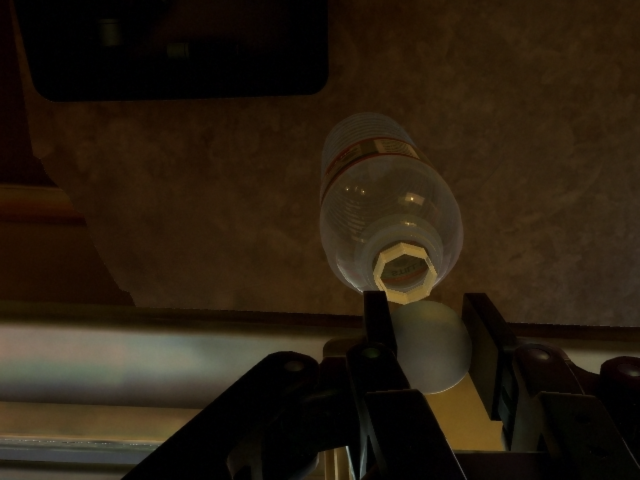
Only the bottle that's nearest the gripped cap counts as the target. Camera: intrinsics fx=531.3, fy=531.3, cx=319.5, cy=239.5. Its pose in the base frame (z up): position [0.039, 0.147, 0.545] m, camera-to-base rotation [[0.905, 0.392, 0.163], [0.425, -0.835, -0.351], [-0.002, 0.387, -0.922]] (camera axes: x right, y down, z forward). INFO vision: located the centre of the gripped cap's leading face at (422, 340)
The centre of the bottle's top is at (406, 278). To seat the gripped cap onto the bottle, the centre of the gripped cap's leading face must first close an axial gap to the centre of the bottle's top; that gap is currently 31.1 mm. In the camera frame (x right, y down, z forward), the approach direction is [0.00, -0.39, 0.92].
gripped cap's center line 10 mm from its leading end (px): (427, 356)
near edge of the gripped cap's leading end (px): (410, 301)
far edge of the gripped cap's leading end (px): (434, 376)
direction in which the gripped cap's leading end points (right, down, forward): [0.03, -0.32, 0.95]
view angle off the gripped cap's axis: 30 deg
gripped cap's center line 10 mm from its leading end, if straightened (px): (428, 358)
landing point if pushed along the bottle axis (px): (407, 293)

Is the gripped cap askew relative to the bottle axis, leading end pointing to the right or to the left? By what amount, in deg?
0 deg

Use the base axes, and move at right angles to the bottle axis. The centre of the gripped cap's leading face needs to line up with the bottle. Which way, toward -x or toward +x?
-x

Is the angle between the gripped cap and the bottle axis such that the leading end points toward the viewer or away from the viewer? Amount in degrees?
away, 4 deg

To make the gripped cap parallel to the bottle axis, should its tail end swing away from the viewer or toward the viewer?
away

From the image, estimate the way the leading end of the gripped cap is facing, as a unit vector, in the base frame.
[0.06, -0.05, -1.00]

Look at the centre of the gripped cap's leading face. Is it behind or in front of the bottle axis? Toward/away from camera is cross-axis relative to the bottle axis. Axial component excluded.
behind

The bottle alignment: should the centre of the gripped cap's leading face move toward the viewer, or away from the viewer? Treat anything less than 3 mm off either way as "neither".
toward

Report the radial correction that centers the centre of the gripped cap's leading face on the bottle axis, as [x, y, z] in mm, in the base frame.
[-3.6, 5.2, 0.0]
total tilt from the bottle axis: 4 deg
